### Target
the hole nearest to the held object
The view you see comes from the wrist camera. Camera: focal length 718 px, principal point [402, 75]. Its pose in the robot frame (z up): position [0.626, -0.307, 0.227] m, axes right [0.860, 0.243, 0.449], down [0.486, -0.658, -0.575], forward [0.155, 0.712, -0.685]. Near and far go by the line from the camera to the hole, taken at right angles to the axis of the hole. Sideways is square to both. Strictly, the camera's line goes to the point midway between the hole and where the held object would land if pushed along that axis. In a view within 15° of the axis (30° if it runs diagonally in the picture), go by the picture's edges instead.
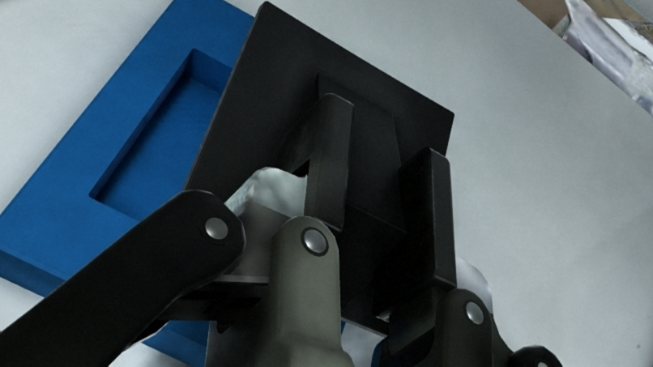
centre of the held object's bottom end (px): [326, 170]
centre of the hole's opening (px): [237, 161]
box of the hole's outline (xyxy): [87, 47, 355, 296]
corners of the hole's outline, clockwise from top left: [193, 47], [355, 135], [289, 296], [87, 195]
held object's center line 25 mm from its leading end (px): [380, 145]
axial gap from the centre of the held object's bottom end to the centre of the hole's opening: 55.7 mm
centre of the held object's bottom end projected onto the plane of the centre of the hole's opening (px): [259, 257]
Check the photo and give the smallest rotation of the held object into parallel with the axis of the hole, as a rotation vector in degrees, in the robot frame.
[-9, -13, 0]
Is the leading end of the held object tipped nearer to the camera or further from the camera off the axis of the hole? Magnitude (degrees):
further, 7.9 degrees
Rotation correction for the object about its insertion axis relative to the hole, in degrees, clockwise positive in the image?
+8.6
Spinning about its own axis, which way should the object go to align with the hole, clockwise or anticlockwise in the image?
It should go clockwise.
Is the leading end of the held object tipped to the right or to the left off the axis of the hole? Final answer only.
left
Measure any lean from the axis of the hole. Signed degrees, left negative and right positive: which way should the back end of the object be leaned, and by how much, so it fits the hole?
-13.9°
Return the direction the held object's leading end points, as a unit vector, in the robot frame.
[-0.22, 0.16, -0.96]
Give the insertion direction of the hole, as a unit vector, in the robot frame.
[0.00, 0.00, -1.00]
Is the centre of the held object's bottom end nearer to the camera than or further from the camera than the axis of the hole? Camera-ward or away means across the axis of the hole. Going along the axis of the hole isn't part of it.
nearer
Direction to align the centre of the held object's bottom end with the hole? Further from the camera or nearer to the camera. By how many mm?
further, 25.1 mm
